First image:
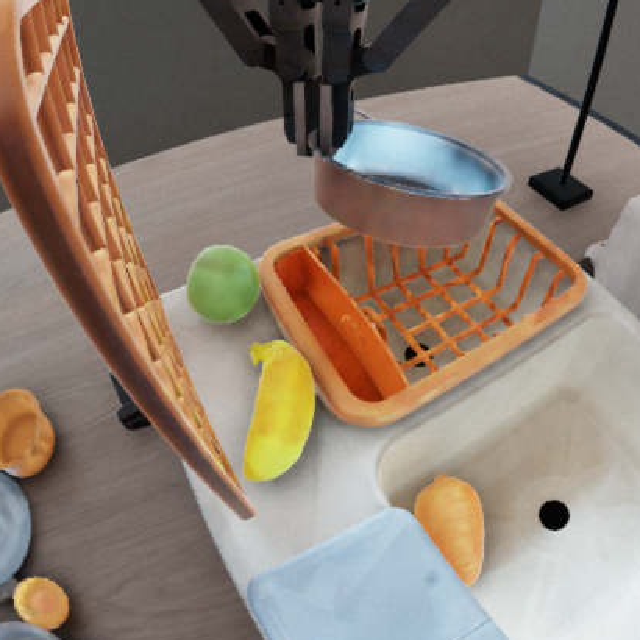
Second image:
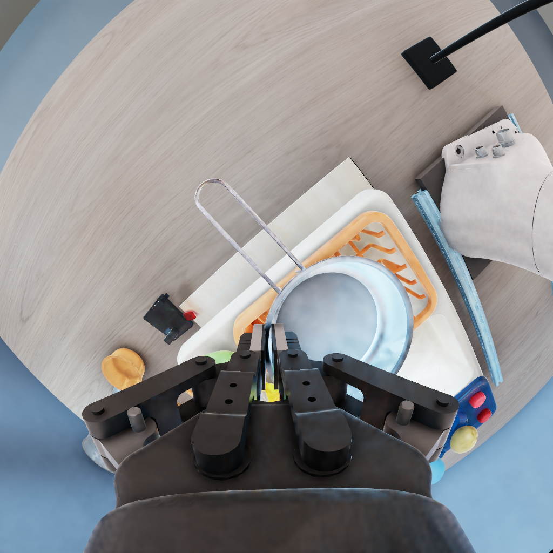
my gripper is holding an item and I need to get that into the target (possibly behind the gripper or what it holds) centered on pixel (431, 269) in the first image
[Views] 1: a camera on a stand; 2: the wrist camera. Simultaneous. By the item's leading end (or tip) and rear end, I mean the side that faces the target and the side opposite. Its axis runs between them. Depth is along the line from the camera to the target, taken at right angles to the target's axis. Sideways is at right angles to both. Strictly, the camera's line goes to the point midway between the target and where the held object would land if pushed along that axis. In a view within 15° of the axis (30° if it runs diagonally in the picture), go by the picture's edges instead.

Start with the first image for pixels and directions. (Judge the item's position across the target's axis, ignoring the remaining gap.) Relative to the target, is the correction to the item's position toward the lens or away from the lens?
Toward the lens
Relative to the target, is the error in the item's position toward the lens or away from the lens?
Away from the lens
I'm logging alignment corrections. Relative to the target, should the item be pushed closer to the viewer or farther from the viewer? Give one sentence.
It should be pushed closer to the viewer.
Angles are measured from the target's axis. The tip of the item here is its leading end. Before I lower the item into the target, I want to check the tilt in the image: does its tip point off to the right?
No
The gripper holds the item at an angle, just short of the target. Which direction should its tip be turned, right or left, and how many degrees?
Right, 7 degrees
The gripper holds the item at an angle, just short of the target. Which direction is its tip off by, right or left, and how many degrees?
Left, 7 degrees
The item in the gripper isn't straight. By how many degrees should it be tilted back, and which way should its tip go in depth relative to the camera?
12°, tip away from the camera
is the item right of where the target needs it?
no
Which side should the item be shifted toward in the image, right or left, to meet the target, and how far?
Right, 20.4 mm
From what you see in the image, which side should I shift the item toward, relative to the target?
The right
